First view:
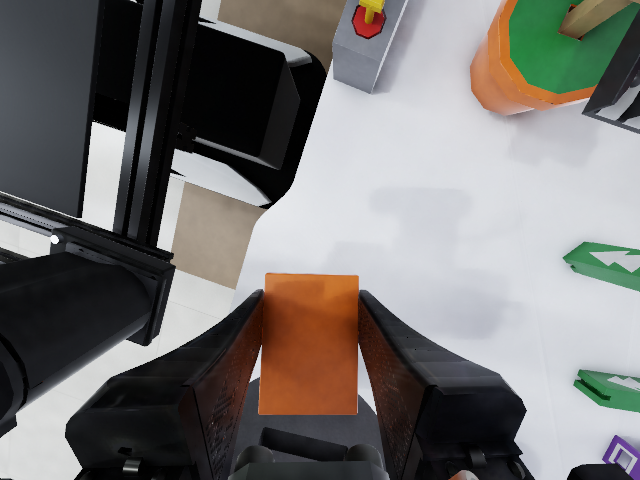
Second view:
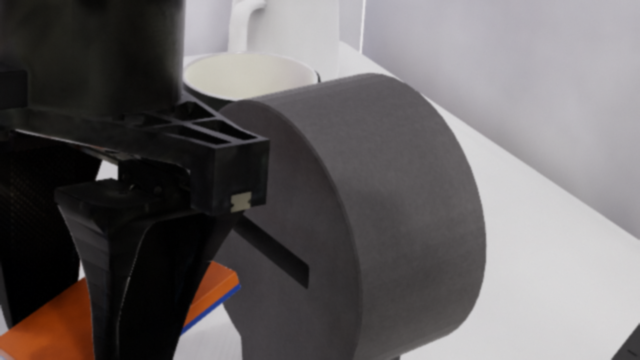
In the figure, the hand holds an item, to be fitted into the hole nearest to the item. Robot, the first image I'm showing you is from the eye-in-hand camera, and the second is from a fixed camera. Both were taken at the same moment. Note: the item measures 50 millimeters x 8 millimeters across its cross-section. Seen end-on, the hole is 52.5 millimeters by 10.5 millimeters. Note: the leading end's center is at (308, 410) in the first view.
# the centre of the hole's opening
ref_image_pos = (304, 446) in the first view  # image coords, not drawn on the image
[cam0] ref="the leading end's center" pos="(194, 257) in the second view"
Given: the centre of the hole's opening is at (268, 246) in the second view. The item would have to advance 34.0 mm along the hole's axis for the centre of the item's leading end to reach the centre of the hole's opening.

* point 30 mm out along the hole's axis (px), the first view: (313, 404)
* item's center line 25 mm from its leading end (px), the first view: (309, 359)
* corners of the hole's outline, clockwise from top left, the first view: (263, 426), (348, 446), (349, 468), (257, 446)
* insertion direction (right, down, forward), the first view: [-0.18, 0.97, 0.19]
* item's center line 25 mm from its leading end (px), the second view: (140, 297)
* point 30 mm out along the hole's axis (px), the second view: (200, 268)
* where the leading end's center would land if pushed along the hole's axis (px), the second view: (273, 233)
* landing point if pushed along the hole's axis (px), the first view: (297, 460)

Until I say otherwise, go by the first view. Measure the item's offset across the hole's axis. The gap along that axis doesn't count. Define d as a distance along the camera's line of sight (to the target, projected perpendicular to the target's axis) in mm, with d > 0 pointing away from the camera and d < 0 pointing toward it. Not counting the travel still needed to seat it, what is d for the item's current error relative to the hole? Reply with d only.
-7

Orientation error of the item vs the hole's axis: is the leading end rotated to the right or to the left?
right

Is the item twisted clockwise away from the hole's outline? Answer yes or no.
No

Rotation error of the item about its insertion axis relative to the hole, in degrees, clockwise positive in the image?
-5

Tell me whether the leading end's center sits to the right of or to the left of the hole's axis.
left

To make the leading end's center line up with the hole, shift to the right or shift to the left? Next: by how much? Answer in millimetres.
right, 2 mm

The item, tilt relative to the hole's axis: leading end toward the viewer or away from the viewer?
toward

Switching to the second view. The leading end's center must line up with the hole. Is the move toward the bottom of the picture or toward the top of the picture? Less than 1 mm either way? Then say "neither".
down

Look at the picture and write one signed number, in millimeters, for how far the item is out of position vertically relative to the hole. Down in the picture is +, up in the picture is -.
-4 mm
